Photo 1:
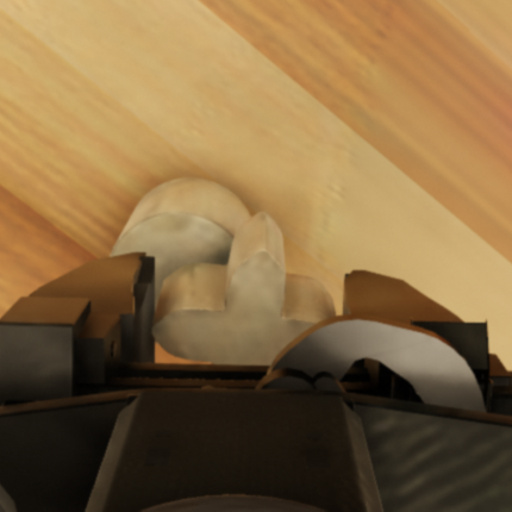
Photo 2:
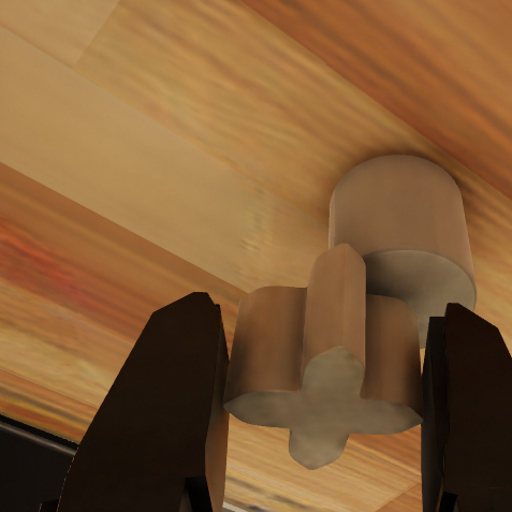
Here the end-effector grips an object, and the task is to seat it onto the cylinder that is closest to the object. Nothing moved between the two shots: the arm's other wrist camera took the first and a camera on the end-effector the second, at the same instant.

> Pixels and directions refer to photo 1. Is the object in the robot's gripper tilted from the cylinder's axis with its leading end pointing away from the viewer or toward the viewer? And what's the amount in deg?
0 degrees

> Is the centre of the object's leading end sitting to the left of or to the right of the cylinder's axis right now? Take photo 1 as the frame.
Right

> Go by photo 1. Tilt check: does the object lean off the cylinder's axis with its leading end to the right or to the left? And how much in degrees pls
Left, 1 degree
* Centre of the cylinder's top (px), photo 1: [179, 281]
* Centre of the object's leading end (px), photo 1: [249, 291]
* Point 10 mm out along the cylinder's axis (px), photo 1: [173, 299]
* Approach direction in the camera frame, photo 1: [-0.02, -0.27, 0.96]
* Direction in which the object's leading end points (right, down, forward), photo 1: [-0.04, -0.28, 0.96]
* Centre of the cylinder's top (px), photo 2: [402, 304]
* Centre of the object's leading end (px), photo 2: [330, 308]
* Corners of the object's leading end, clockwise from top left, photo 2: [235, 299], [345, 239], [421, 317], [316, 368]
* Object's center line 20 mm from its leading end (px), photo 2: [325, 392]
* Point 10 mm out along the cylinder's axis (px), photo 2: [405, 343]
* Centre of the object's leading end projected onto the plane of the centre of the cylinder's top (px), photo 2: [330, 300]
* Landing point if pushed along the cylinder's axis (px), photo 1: [249, 288]

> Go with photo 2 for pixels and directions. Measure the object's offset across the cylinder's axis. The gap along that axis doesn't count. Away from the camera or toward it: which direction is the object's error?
Toward the camera.

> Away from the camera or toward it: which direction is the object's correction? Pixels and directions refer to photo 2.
Away from the camera.
